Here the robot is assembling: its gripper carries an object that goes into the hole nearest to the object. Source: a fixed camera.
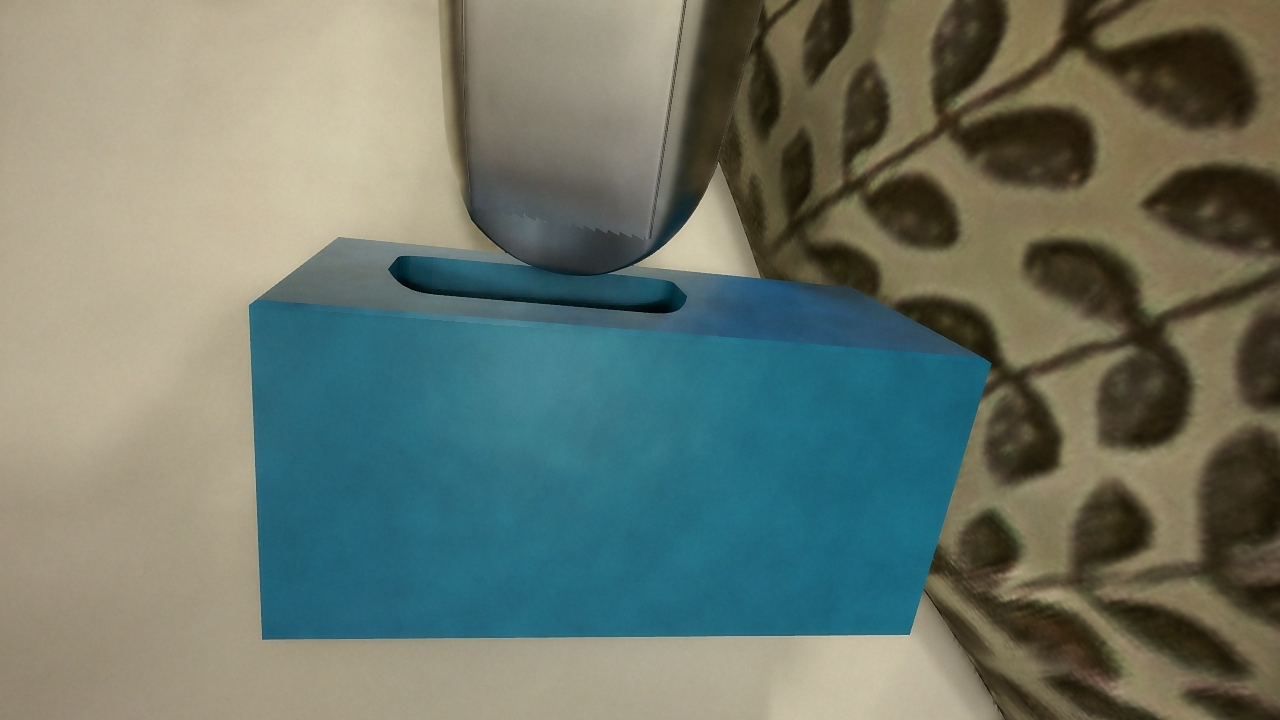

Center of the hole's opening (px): (543, 283)
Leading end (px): (568, 265)
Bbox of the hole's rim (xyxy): [390, 256, 687, 313]
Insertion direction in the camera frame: [-0.13, 0.94, 0.31]
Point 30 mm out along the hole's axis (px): (564, 53)
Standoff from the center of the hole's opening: 3 mm
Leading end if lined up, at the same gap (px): (545, 262)
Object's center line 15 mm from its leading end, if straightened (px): (579, 154)
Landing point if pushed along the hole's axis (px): (565, 287)
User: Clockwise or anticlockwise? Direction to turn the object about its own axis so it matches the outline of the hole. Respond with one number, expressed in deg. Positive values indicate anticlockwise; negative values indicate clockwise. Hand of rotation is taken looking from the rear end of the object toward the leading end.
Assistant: +20
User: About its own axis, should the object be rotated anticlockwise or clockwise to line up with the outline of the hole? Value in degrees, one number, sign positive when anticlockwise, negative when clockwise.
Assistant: +20
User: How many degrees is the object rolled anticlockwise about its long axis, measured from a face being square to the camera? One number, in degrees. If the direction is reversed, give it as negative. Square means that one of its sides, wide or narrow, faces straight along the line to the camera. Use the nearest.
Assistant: -14
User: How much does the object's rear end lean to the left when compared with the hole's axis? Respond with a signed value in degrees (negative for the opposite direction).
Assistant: 0
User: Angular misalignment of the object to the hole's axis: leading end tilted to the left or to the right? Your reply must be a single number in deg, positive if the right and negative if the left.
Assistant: 0
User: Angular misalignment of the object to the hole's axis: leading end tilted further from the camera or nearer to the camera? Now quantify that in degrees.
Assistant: 6° further
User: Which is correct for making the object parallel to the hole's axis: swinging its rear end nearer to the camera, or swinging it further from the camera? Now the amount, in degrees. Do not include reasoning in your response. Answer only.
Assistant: 6° further
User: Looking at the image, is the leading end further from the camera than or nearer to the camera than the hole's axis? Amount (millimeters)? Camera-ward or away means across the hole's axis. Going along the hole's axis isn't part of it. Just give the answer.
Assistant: 1 mm nearer
